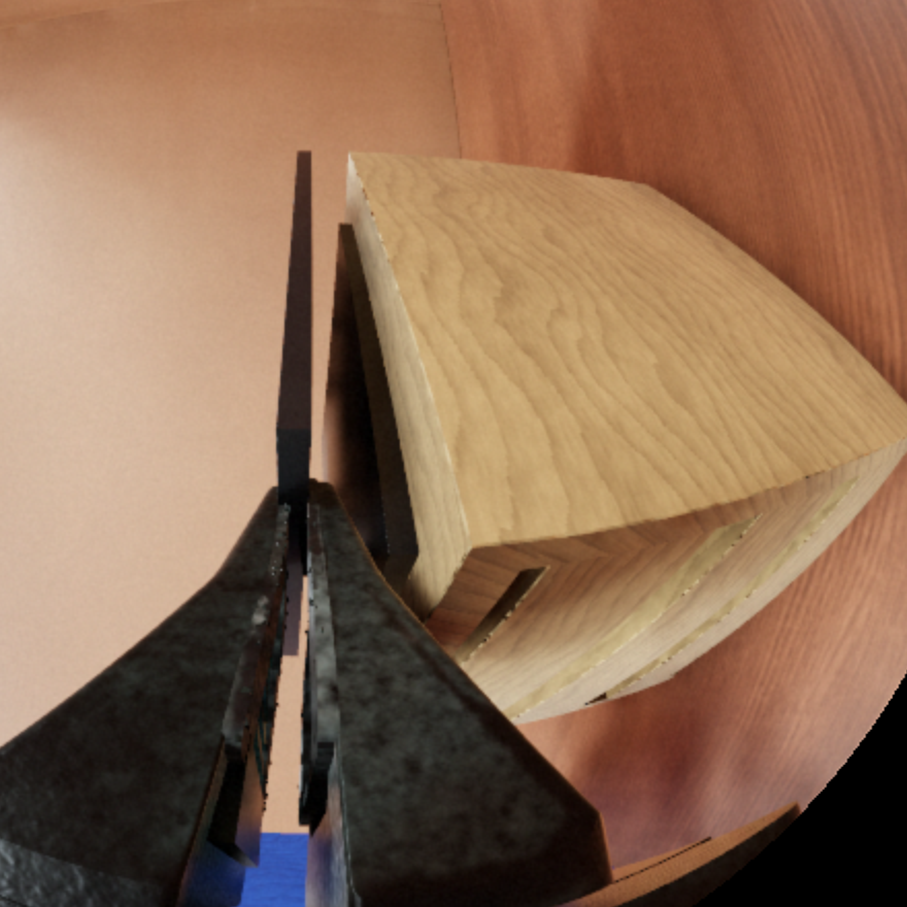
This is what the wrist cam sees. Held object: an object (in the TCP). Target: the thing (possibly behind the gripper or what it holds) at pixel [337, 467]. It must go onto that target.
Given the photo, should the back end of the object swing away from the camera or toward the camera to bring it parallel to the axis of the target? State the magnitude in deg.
Toward, 2 degrees
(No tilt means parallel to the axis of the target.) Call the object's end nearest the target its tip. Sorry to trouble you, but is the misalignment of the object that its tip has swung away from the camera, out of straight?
No
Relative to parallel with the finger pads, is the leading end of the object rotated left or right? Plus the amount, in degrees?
Can't tell exactly from this view: somewhere between 84 degrees right and 114 degrees right. I'd look again from closer, or from another side.
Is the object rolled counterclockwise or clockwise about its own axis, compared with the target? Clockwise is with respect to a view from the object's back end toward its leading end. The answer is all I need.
Clockwise
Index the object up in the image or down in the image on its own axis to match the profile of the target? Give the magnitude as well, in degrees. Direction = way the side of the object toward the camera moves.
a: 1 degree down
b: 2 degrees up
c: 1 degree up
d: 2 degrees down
b
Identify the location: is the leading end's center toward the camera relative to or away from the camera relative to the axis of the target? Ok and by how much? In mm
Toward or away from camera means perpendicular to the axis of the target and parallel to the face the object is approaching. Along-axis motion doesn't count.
Can't tell exactly from this view: somewhere between 20.0 mm toward and 3.0 mm away. A closer look or another angle would help.
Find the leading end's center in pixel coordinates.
(307, 393)
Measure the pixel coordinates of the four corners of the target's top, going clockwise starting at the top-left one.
(338, 222), (389, 555), (326, 709), (321, 439)
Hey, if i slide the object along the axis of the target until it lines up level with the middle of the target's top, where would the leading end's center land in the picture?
(341, 394)
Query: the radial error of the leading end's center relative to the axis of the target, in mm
24.6 mm
